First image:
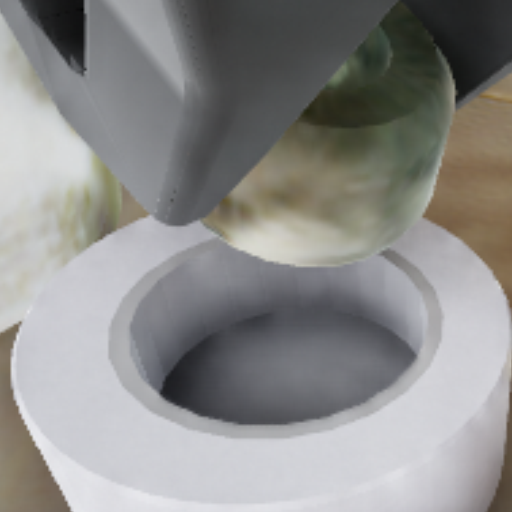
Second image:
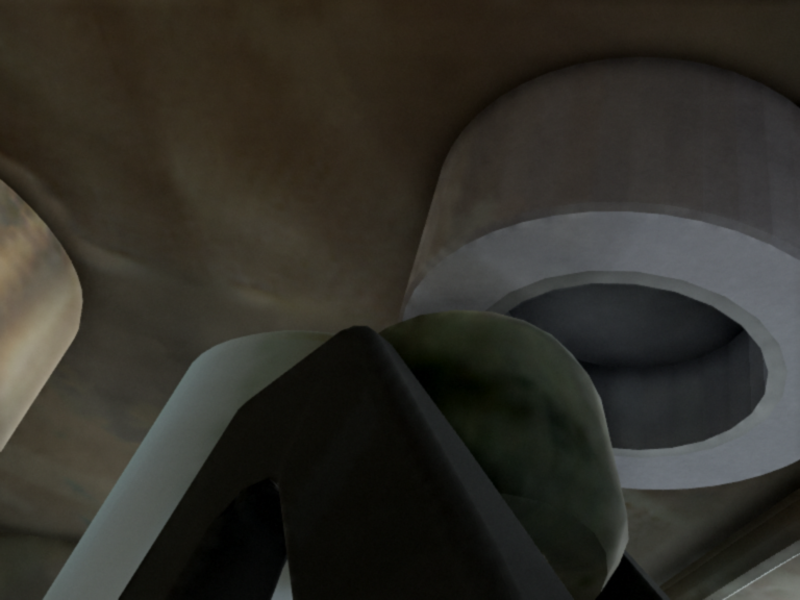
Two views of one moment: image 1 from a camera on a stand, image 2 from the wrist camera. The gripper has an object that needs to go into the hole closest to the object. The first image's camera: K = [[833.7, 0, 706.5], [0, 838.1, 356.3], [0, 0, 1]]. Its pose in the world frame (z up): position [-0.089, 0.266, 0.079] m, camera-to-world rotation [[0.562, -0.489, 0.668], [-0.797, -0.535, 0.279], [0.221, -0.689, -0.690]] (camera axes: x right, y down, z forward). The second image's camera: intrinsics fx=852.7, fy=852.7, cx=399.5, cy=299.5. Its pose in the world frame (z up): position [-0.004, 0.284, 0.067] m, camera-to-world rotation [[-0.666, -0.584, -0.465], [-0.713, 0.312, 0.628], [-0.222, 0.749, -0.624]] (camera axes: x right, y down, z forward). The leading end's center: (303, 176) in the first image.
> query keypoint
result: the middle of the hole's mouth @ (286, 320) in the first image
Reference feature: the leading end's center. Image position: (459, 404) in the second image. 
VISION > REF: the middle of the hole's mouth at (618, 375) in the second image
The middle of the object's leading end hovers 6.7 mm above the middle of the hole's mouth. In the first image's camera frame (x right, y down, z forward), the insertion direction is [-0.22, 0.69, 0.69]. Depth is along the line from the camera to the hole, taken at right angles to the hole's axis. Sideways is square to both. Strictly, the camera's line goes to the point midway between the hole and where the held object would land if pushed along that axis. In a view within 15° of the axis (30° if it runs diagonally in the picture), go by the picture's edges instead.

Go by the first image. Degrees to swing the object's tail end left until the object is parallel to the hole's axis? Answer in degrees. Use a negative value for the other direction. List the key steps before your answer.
Leading end at (303, 176)
10 mm back along its center line: (310, 101)
If it were straight, that would be at (291, 83)
The difference has a component of 16.7 px right
At about 12.21 px/mm, that's 16.7 / 12.21 = 1.4 mm
Its tail end leans asin(1.4 / 10) = 8° that way, so its leading end points left
Final answer: 8

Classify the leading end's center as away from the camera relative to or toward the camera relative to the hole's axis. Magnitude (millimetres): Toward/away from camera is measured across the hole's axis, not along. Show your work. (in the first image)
The first image: leading end at (303, 176), hole at (286, 320)
The second image: leading end at (459, 404), hole at (618, 375)
Let g be the gap along the axis, d the offset away from the first image's camera, and s the offset to the right in the first image
s ≈ 3.3 mm
In the first image it looks 13.8 mm out along the axis: 0.73 g + 0.69 d - 0.02 s = 13.8
In the second image it looks -13.3 mm across the axis (right is positive): -1.0 d - 0.05 s = -13.3
Solving: g = 6.6 mm, d = 13.1 mm
Final answer: away, 13.1 mm

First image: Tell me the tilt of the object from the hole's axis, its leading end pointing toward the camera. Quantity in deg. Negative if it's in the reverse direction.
-14
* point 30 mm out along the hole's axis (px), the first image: (231, 4)
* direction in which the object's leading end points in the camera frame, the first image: [-0.43, 0.51, 0.75]
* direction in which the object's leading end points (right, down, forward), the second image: [0.01, -0.64, 0.77]
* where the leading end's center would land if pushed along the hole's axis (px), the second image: (472, 345)
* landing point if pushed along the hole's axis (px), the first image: (310, 230)
